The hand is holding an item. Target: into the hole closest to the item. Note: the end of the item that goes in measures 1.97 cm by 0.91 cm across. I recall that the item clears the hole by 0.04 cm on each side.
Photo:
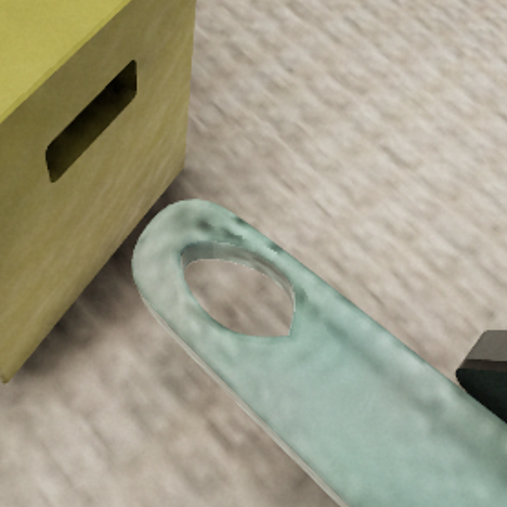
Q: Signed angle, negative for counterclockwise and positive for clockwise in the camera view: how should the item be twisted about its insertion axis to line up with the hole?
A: 7°
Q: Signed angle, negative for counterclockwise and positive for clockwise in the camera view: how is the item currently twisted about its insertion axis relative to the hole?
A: -7°
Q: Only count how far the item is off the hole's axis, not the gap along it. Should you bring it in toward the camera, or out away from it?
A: In toward the camera
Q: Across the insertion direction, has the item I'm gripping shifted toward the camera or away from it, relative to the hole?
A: It has shifted away from the camera.
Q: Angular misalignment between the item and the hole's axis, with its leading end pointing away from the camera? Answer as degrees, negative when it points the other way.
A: +7
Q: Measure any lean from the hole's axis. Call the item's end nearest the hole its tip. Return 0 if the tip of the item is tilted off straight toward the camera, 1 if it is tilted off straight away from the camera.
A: 1
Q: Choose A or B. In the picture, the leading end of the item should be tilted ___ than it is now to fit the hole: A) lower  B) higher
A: A
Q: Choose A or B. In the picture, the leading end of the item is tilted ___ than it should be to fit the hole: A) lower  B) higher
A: B
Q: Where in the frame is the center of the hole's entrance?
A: (94, 120)
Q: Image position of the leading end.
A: (155, 227)
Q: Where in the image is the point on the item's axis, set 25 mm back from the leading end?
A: (276, 333)
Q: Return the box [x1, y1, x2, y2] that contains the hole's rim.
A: [43, 55, 137, 186]
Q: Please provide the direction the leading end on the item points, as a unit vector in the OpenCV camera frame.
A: [-0.75, -0.56, 0.34]
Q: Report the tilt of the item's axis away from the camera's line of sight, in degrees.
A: 69
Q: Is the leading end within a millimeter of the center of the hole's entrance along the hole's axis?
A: No
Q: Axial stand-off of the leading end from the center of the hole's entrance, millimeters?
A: 13.7 mm
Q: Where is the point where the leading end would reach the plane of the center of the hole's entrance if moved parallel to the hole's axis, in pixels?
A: (84, 183)
